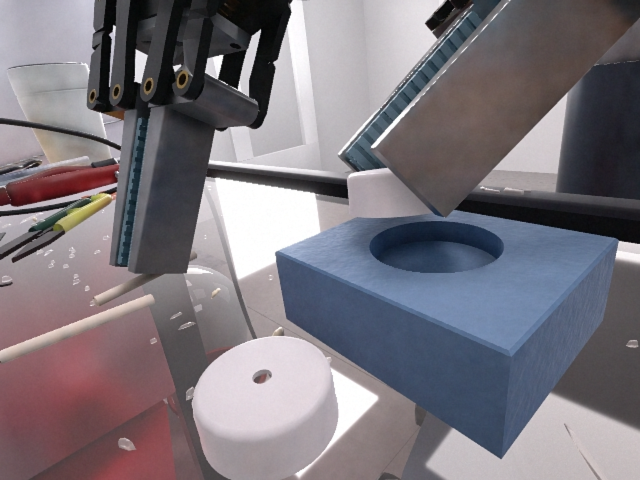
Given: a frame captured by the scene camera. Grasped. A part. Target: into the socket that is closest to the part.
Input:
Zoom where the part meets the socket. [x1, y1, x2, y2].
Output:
[210, 70, 560, 420]
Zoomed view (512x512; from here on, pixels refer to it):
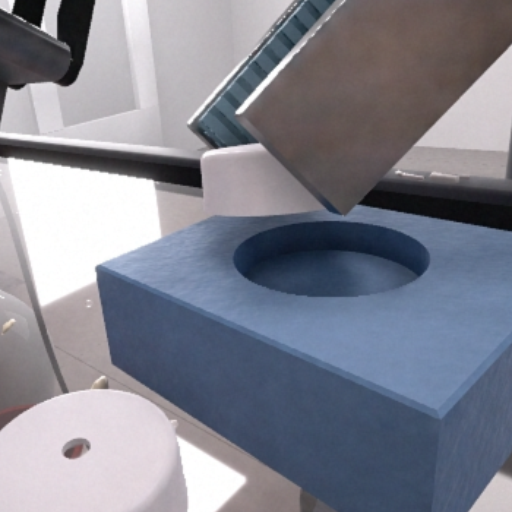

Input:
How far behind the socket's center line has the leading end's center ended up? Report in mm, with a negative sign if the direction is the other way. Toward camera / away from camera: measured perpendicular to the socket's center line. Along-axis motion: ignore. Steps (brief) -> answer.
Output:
Leading end at [280, 202], socket at [326, 253]
Gap along the axis ≈ 7.9 mm
Pushed straight in, it lands at [281, 238]
Its miss has a component of 15.5 px away from the viewer
Scale that way ≈ 1.99 px/mm
Offset = 15.5 / 1.99 = 7.8 mm
Final answer: 7.8

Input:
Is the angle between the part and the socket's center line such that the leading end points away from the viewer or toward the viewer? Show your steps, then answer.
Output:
If it were straight, the part would be seen about 72° from end-on
It's seen about 82° from end-on
Its tail end leans 82 - 72 = 10° away from the viewer, so its leading end points toward the viewer
Final answer: Toward

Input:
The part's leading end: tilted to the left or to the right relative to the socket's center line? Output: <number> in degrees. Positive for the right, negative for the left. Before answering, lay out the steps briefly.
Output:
Leading end at [280, 202]
10 mm back along its center line: [276, 151]
If it were straight, that would be at [278, 152]
The difference has a component of 2.2 px to the left
At about 5.3 px/mm, that's 2.2 / 5.3 = 0.4 mm
Its tail end leans asin(0.4 / 10) = 2° that way, so its leading end points to the right
Final answer: 2

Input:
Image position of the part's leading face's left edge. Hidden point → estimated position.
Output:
[204, 208]
